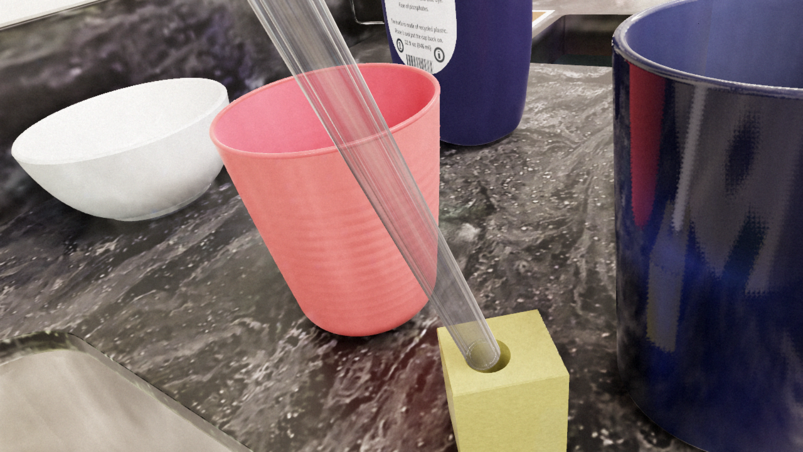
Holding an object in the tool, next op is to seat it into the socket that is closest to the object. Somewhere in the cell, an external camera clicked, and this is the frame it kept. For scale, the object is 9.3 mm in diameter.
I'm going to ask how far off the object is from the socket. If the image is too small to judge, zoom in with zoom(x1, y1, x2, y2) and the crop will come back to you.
zoom(340, 250, 540, 450)
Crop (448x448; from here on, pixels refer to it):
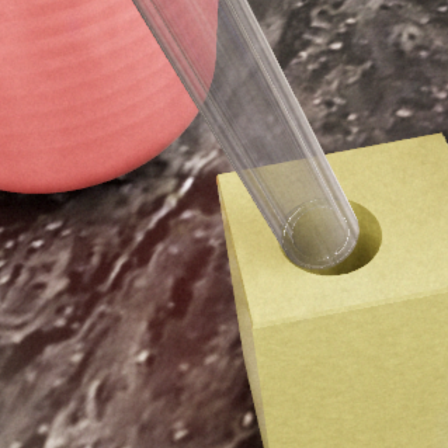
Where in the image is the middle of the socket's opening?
(329, 235)
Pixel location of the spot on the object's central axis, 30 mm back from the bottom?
(238, 86)
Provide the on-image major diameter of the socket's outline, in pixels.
104 px
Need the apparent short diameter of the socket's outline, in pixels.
78 px
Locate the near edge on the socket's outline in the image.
(333, 275)
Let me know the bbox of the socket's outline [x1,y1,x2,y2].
[277, 197, 381, 275]
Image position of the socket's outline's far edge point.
(325, 197)
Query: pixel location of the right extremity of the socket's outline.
(382, 232)
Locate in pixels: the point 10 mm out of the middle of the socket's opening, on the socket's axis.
(324, 174)
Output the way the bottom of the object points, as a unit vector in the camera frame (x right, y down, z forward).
[0.37, 0.65, 0.66]
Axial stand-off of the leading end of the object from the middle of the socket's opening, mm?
1.5 mm
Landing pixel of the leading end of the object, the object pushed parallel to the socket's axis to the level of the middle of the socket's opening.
(320, 242)
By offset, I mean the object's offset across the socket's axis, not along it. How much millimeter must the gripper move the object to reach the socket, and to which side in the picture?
1.1 mm to the right
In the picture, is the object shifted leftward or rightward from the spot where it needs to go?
It's shifted leftward.
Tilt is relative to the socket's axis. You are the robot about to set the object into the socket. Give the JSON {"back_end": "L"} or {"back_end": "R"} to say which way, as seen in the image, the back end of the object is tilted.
{"back_end": "L"}
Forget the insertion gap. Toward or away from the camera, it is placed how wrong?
Too much toward the camera
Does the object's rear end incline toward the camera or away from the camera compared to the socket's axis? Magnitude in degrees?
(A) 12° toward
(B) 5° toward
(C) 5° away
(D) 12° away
A
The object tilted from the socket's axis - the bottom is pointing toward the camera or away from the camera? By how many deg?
Away, 12°
